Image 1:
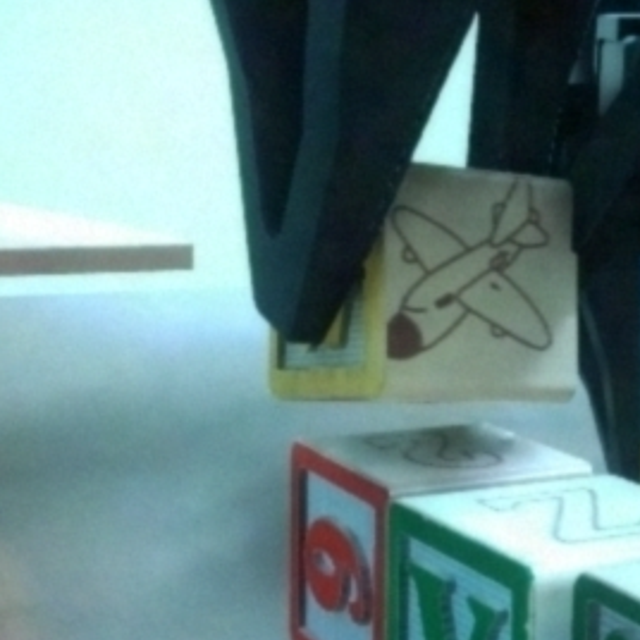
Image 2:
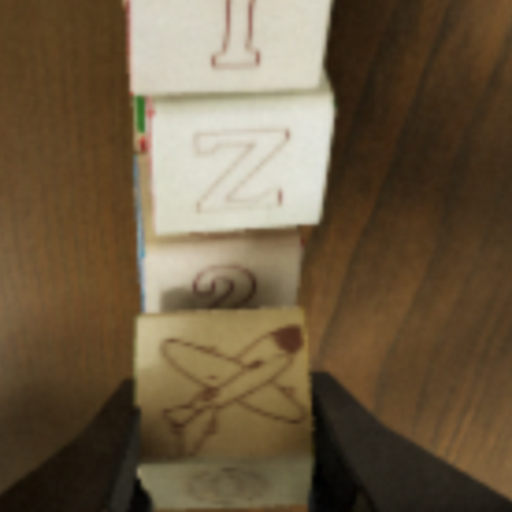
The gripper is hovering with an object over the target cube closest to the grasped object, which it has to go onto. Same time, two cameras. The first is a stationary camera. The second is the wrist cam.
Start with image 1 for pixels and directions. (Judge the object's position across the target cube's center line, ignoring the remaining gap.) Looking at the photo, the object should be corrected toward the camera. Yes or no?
Yes
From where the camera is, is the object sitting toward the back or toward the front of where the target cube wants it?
back
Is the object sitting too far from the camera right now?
Yes
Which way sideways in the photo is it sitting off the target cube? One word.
left
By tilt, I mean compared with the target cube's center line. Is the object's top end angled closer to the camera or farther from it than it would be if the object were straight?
It's angled farther from the camera.
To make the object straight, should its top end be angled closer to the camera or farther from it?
It should be angled closer to the camera.
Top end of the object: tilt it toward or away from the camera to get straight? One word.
toward
